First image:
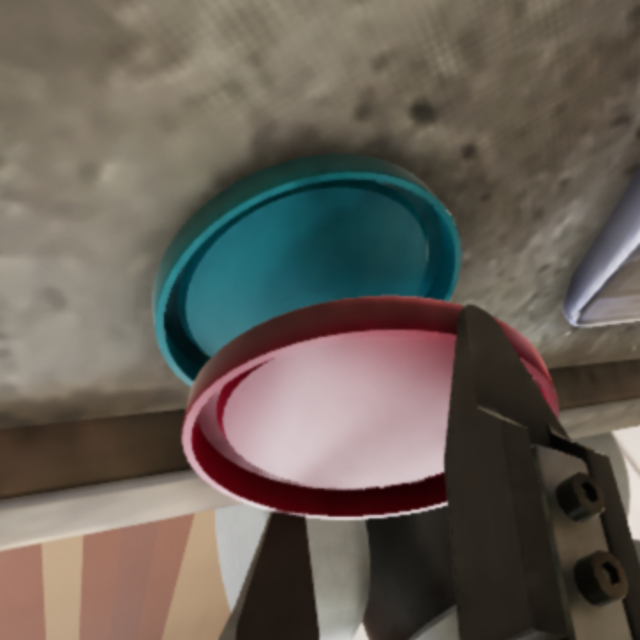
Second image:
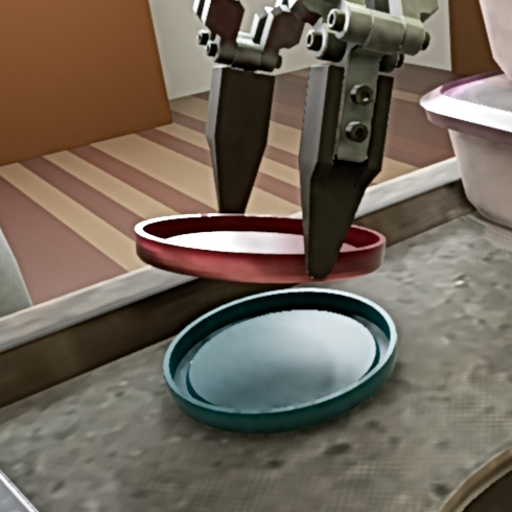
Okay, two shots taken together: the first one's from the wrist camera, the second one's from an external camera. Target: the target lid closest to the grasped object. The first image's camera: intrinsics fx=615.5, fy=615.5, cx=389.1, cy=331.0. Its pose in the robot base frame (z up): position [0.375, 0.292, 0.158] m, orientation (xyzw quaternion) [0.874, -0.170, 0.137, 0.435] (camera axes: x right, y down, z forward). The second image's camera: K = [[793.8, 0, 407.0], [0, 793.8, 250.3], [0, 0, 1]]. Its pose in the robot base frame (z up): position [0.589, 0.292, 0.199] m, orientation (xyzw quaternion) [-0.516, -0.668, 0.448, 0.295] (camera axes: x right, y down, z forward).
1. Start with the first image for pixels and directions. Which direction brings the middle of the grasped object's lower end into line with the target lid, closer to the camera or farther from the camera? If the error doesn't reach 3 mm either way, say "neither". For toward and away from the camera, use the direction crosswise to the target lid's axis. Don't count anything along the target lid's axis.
neither

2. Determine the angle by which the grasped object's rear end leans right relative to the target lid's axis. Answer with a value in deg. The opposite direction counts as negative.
-17

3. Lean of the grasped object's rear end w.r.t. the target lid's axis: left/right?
left

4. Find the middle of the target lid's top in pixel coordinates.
(321, 307)

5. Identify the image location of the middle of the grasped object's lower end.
(371, 411)

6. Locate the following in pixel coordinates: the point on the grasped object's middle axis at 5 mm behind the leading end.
(373, 430)

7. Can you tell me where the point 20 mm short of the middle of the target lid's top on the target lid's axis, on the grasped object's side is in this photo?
(347, 364)

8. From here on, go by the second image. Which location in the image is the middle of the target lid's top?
(281, 343)

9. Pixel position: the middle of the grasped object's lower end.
(262, 257)

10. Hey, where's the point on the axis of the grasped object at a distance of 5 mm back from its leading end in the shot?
(263, 242)

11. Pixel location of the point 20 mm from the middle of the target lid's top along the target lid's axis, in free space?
(273, 293)

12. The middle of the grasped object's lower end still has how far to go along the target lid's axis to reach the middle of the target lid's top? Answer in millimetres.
34 mm

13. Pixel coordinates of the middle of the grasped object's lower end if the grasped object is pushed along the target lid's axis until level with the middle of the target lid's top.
(276, 343)

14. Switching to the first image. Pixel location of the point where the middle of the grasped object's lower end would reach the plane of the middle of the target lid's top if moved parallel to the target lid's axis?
(324, 310)
